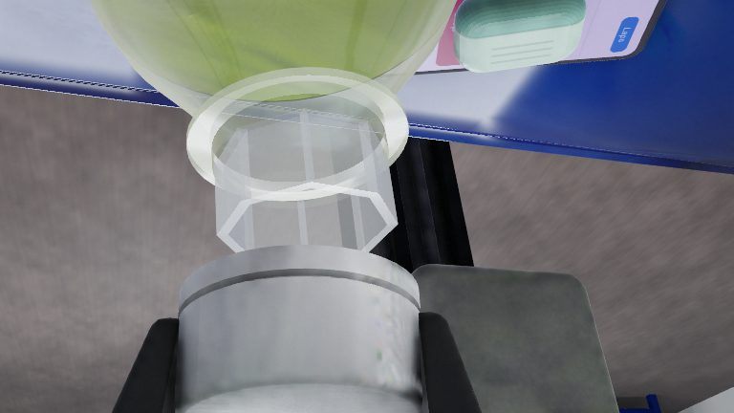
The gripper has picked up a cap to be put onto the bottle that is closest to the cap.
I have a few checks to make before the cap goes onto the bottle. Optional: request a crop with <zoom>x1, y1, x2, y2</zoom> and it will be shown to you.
<zoom>190, 13, 590, 413</zoom>
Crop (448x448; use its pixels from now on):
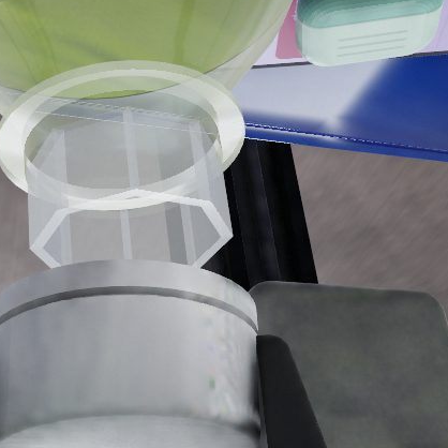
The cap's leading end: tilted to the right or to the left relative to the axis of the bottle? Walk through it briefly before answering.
Leading end at (123, 319)
10 mm back along its center line: (124, 403)
If it were straight, that would be at (130, 402)
The difference has a component of 6.6 px to the left
At about 9.06 px/mm, that's 6.6 / 9.06 = 0.7 mm
Its back end leans asin(0.7 / 10) = 4° that way, so its leading end points to the right
=> Right
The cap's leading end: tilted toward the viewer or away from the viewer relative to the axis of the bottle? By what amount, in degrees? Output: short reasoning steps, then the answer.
Leading end at (123, 319)
10 mm back along its center line: (124, 403)
If it were straight, that would be at (130, 402)
The difference has a component of 0.0 px away from the viewer
At about 2.92 px/mm, that's 0.0 / 2.92 = 0.0 mm
Its back end leans asin(0.0 / 10) = 0° that way
=> 0°
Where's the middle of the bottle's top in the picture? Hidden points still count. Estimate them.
(131, 242)
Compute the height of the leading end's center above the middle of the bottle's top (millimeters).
10.2 mm
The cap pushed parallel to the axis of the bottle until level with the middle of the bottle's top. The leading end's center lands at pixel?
(117, 243)
